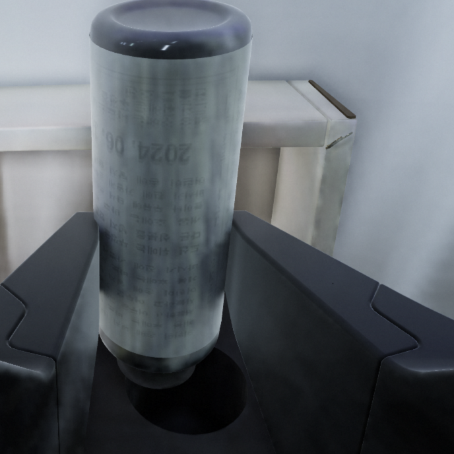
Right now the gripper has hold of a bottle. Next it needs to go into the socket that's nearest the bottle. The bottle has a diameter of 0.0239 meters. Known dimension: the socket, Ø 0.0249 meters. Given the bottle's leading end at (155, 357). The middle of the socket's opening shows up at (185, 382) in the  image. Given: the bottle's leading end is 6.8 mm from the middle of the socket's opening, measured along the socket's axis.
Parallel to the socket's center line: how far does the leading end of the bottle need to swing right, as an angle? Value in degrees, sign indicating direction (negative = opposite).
1

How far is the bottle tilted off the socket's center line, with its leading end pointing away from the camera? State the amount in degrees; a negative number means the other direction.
1

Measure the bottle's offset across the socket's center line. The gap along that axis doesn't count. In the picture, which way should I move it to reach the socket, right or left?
right

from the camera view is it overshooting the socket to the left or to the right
to the left
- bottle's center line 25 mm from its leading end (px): (160, 258)
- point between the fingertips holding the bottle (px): (149, 238)
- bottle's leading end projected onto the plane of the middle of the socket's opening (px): (155, 381)
